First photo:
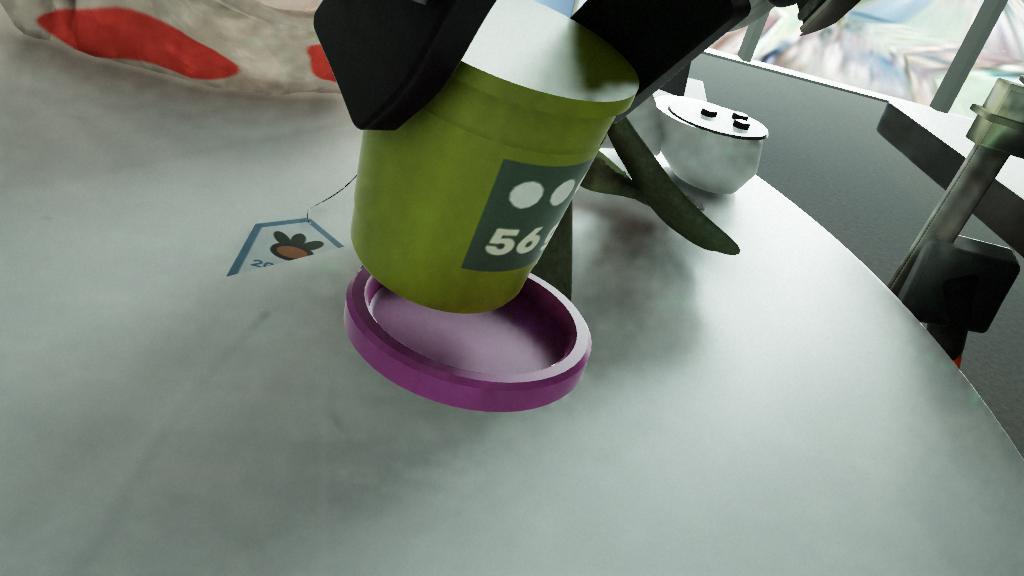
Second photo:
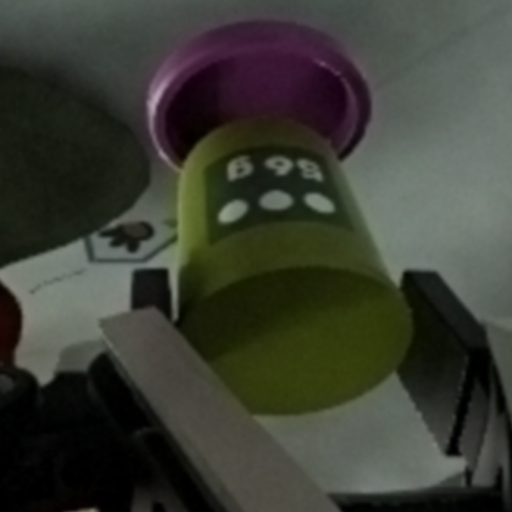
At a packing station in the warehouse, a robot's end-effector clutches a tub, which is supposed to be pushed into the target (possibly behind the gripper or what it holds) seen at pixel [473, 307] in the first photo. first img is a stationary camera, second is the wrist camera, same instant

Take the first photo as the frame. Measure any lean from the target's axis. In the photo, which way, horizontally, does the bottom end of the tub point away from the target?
Left

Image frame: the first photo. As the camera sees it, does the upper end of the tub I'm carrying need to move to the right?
No

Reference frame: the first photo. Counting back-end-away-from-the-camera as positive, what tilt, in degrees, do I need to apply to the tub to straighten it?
6.6 degrees

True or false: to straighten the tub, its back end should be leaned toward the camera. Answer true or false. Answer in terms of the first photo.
false

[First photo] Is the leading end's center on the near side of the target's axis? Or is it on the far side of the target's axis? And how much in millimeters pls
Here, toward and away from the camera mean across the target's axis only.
8.8 mm to the far side

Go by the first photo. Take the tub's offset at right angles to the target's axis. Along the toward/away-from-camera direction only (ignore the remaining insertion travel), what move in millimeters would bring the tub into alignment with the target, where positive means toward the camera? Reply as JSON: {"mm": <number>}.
{"mm": 8.8}
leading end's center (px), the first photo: (437, 255)
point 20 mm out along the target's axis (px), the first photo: (496, 219)
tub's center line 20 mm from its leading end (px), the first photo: (467, 174)
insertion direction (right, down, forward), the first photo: [-0.24, 0.85, 0.47]
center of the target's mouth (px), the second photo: (261, 123)
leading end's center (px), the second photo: (259, 178)
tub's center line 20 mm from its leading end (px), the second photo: (268, 240)
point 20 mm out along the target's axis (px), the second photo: (269, 194)
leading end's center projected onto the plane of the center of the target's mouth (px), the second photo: (257, 161)
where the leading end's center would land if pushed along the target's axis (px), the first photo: (433, 276)
